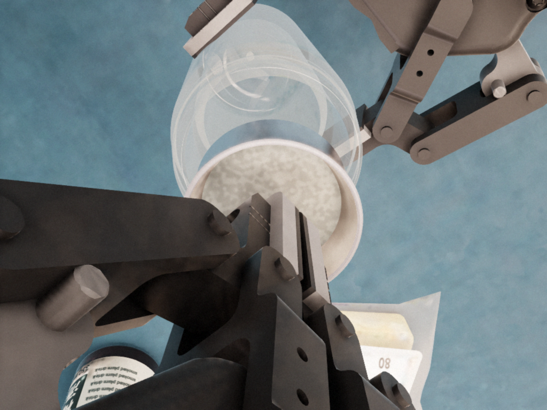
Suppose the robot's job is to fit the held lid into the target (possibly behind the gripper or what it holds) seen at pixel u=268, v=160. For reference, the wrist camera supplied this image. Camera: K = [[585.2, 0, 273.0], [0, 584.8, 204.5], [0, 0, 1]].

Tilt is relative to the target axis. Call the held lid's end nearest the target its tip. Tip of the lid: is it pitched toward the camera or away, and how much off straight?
Toward, 3°
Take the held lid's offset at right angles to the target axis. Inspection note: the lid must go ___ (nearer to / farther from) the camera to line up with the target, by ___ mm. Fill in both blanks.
Nearer to, 7 mm
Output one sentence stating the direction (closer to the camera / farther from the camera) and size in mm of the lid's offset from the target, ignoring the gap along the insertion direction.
The lid is 7 mm farther from the camera.
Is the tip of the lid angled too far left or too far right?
Too far right
